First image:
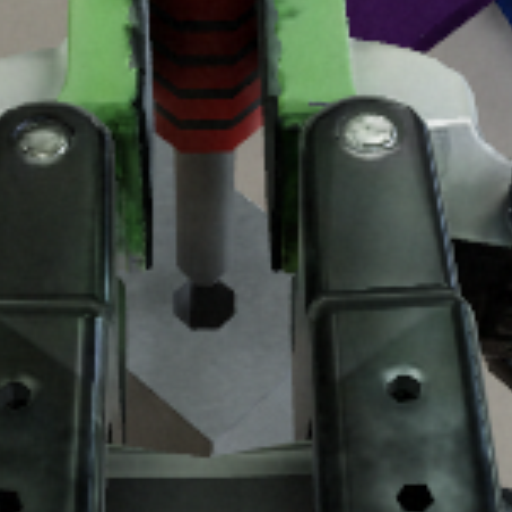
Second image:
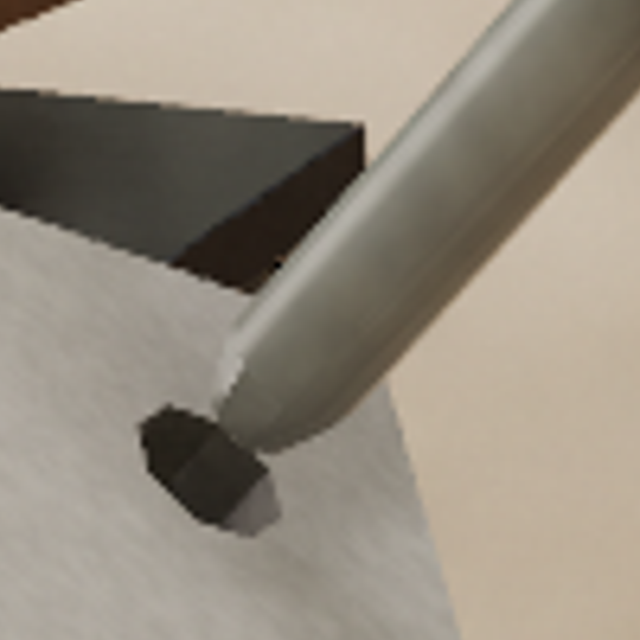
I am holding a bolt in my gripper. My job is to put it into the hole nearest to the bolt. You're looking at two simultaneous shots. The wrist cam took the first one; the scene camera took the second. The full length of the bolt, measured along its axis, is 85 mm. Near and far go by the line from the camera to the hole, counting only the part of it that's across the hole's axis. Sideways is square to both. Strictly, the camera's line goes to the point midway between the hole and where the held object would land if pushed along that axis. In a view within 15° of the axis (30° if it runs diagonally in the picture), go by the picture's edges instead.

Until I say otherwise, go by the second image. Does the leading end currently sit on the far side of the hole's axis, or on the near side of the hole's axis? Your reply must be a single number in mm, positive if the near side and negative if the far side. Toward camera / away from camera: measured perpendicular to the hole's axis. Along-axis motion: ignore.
2.3

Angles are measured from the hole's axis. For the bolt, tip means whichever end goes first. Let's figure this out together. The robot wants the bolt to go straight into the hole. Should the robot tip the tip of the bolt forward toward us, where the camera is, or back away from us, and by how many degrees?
Forward toward us, 3 degrees.

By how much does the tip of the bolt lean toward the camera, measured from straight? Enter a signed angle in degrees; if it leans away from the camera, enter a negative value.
-3°
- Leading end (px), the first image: (204, 273)
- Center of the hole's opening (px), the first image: (204, 303)
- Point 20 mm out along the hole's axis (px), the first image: (207, 238)
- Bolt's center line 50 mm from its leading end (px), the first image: (205, 62)
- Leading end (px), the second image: (246, 422)
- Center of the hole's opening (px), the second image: (209, 471)
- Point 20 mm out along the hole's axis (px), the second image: (412, 233)
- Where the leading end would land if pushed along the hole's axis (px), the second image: (193, 485)
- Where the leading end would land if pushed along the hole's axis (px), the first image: (203, 290)
